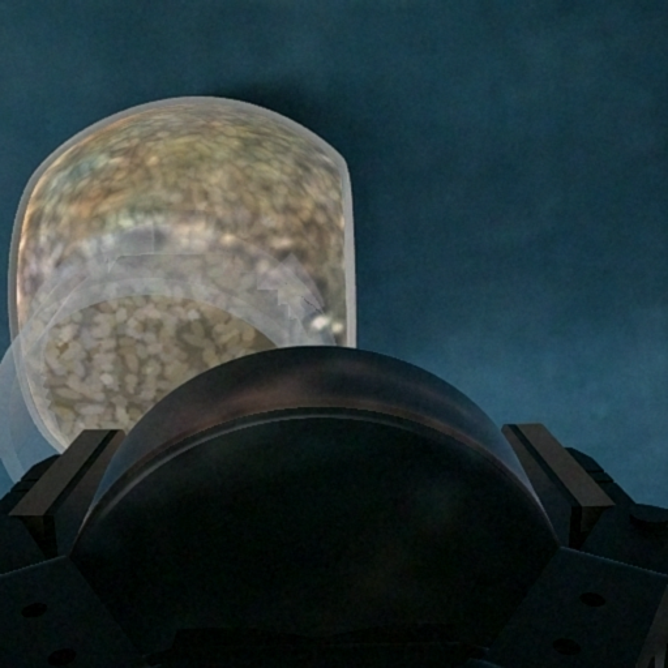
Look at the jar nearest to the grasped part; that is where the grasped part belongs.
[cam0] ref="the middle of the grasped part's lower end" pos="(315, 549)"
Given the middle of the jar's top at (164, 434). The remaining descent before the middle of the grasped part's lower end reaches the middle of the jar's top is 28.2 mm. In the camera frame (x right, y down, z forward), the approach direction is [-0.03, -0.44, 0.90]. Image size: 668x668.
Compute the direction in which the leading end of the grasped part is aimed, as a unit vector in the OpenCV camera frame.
[-0.04, -0.33, 0.94]
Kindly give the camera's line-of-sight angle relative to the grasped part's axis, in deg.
34.3
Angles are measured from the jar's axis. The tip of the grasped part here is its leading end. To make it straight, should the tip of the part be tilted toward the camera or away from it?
The tip should be tilted 7.0° toward the camera.
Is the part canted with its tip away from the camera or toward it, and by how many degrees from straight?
Tip away from the camera, 7.0°
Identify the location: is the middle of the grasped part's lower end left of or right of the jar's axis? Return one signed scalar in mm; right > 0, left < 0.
27.0
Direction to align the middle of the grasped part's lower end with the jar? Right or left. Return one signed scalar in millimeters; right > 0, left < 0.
-27.0
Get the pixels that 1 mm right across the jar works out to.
5.7
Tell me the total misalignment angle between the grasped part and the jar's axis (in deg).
7.0
